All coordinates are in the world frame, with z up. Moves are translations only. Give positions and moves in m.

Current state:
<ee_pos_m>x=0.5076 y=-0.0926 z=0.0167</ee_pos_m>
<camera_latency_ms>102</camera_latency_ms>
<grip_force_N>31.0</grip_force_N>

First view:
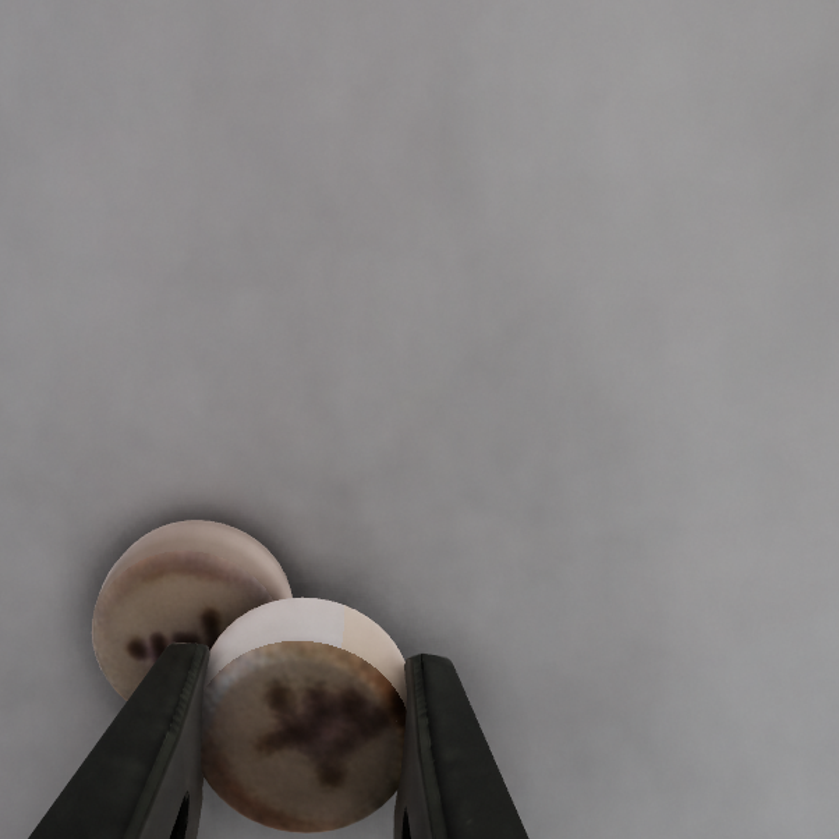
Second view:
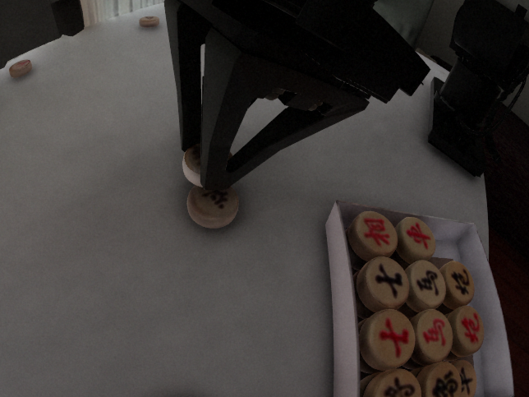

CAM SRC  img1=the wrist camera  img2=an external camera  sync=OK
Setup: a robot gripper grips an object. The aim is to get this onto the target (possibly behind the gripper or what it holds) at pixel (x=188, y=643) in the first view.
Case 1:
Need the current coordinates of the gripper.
x=0.5076 y=-0.0926 z=0.0167
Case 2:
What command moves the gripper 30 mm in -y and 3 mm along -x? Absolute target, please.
x=0.5046 y=-0.1226 z=0.0167
